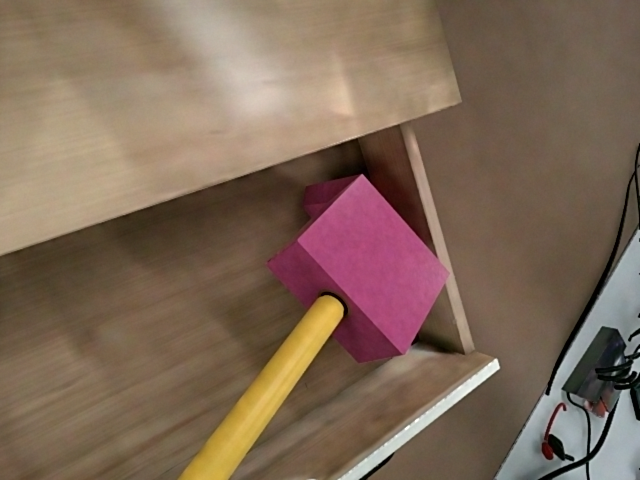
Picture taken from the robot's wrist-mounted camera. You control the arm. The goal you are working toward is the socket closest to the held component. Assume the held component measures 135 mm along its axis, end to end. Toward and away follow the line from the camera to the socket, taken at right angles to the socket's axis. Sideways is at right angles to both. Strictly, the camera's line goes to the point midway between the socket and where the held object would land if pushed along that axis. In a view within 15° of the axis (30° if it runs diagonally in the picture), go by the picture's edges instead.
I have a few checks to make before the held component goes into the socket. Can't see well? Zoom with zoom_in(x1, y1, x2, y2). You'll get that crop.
zoom_in(270, 250, 400, 380)
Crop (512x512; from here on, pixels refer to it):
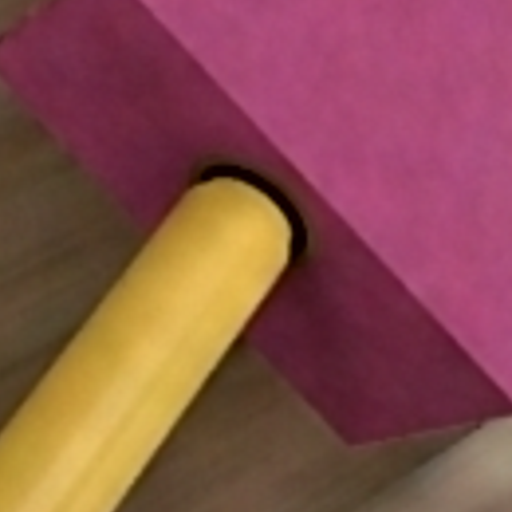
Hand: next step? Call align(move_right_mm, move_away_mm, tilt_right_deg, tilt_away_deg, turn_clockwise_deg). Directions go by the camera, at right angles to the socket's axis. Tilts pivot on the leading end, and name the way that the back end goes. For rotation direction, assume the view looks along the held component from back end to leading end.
align(0.4, 1.8, -2, -5, 0)
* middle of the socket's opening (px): [252, 212]
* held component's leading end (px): [249, 210]
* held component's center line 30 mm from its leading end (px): [107, 405]
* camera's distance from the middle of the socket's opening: 20.1 cm
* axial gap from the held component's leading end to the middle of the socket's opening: 1.2 mm
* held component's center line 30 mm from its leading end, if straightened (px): [107, 394]
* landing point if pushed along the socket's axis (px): [254, 204]
